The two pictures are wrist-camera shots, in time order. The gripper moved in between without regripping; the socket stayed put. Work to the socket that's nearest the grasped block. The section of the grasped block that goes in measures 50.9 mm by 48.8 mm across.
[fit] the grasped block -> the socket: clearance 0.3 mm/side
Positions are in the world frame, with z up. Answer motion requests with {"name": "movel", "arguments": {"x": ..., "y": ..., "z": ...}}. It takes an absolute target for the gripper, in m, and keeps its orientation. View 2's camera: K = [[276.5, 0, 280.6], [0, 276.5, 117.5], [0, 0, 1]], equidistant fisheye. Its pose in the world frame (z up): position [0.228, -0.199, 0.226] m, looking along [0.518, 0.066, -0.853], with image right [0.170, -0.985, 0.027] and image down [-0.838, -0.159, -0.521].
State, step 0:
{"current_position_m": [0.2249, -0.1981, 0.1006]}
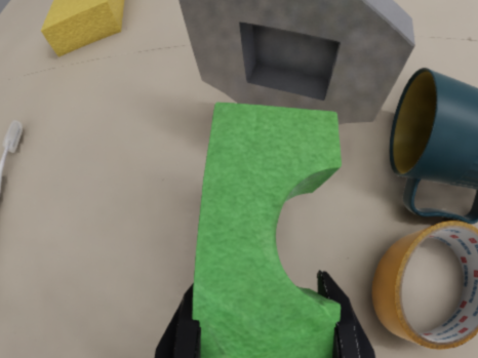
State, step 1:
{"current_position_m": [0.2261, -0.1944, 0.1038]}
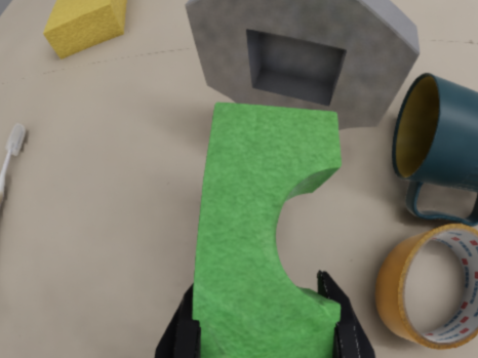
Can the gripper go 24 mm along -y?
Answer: {"name": "movel", "arguments": {"x": 0.2261, "y": -0.2184, "z": 0.1038}}
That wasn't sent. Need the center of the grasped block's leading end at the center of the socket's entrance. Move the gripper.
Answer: {"name": "movel", "arguments": {"x": 0.2653, "y": -0.1984, "z": 0.1040}}
